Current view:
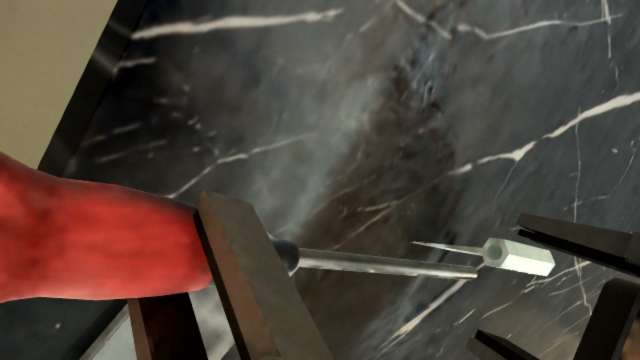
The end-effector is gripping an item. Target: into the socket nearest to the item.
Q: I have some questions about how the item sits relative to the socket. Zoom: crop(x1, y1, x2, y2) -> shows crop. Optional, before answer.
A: crop(410, 220, 510, 320)
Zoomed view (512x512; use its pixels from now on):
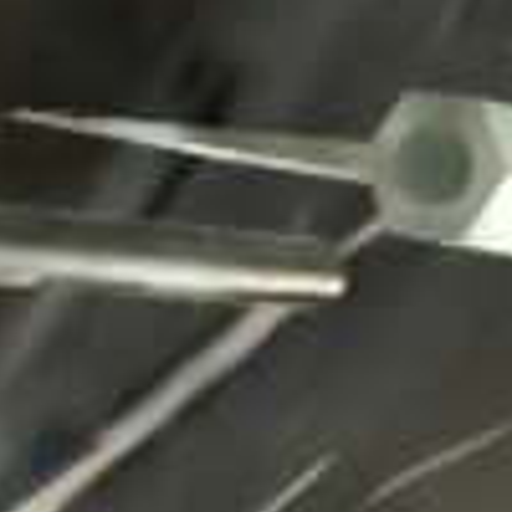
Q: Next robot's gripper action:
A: Swing the item's tail end 3° away from the camera, pivoting on its leading end. Shift the item 9.8 mm up in the image and 1.4 mm towards the camera. Then push it straight in.
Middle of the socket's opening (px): [432, 165]
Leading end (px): [318, 274]
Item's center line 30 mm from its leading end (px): [96, 253]
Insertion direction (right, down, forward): [0.72, 0.19, 0.67]
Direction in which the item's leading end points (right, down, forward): [0.69, 0.16, 0.70]
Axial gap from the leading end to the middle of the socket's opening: 11.3 mm
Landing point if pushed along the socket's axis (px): [396, 286]
